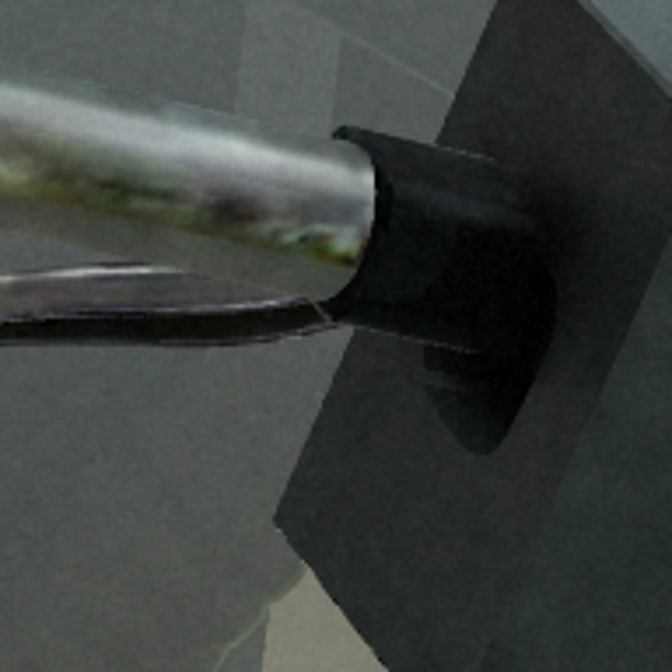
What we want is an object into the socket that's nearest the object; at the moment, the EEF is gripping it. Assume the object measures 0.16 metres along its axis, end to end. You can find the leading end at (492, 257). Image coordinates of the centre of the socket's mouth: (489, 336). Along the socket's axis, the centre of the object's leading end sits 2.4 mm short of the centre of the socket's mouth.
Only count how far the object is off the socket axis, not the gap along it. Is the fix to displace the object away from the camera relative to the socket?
Yes

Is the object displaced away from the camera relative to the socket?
No

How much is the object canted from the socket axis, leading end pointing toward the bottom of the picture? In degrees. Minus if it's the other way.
-1

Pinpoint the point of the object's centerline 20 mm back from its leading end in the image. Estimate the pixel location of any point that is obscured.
(273, 207)

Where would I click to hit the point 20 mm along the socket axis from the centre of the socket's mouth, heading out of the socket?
(273, 283)

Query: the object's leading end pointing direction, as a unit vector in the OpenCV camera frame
[0.87, 0.19, 0.46]

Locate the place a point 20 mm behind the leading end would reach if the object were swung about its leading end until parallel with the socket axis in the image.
(275, 203)

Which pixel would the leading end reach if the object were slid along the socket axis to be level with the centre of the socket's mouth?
(517, 263)
